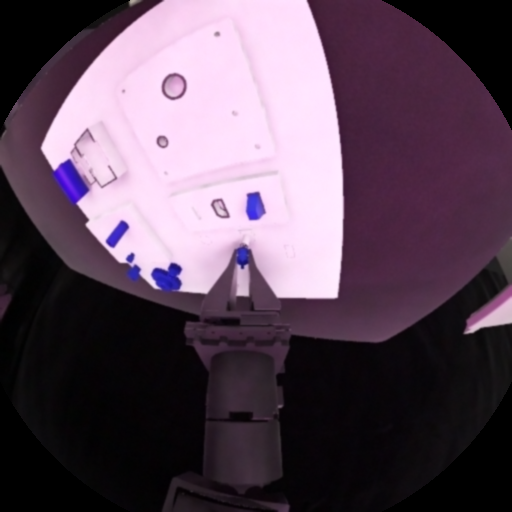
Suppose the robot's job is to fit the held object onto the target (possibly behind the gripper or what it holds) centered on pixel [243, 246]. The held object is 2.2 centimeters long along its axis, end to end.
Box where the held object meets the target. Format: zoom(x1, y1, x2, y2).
zoom(190, 190, 290, 290)
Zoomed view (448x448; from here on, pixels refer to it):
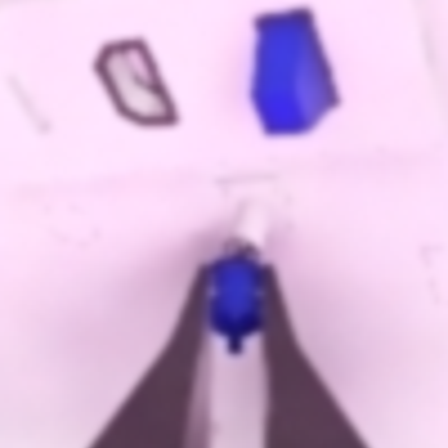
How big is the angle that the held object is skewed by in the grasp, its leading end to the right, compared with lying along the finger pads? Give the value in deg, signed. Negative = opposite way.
0
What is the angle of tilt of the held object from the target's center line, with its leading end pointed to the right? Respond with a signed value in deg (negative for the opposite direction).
-13
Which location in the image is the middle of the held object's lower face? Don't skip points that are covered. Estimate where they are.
x=236, y=271
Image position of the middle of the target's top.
x=241, y=252
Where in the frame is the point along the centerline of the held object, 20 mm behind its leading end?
x=234, y=345
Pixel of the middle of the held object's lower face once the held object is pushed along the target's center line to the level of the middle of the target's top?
x=239, y=263
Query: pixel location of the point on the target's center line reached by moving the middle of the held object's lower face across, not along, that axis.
x=238, y=260
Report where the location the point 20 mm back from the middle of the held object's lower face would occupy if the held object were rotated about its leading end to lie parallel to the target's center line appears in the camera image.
x=215, y=339
